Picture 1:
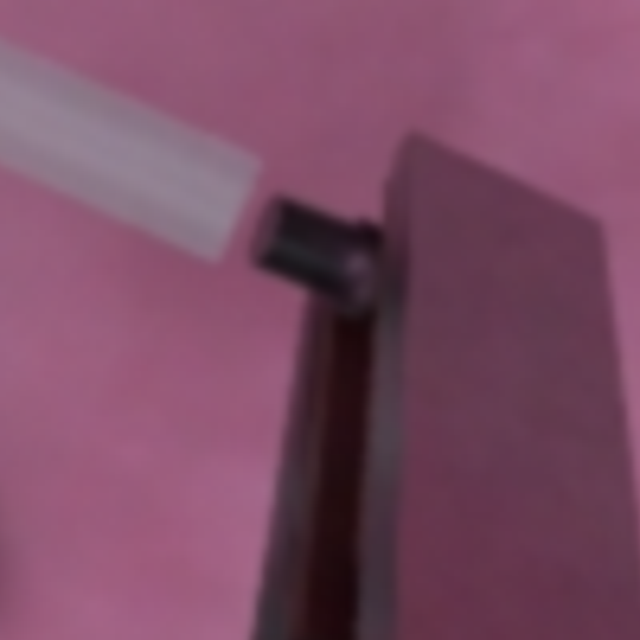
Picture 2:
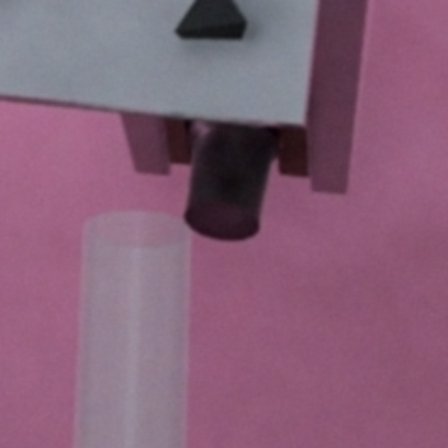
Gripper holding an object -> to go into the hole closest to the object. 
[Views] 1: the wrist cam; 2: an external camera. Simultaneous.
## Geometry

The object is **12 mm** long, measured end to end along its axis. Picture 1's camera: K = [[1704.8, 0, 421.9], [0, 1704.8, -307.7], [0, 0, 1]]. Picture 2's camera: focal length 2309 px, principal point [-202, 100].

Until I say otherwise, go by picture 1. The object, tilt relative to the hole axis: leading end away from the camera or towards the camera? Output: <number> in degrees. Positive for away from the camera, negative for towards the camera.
-12
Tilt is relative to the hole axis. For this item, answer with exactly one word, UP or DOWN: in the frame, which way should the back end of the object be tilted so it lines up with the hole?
DOWN
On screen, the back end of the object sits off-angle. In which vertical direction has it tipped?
Up
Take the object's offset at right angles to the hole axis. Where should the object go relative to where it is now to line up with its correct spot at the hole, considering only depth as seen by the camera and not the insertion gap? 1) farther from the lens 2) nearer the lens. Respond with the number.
2
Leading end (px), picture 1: [265, 229]
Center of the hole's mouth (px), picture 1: [239, 211]
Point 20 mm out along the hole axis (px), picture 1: [444, 305]
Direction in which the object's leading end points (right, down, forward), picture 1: [-0.87, -0.43, -0.24]
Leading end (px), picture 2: [221, 221]
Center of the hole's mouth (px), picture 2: [136, 230]
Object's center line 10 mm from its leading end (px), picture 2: [236, 131]
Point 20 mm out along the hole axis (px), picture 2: [143, 28]
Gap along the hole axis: 3 mm
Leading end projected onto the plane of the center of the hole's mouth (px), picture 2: [221, 256]
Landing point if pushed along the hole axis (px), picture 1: [231, 214]
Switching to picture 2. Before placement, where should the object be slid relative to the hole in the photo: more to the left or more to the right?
It should be slid more to the left.
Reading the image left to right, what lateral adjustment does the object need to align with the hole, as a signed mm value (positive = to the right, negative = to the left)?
-8 mm
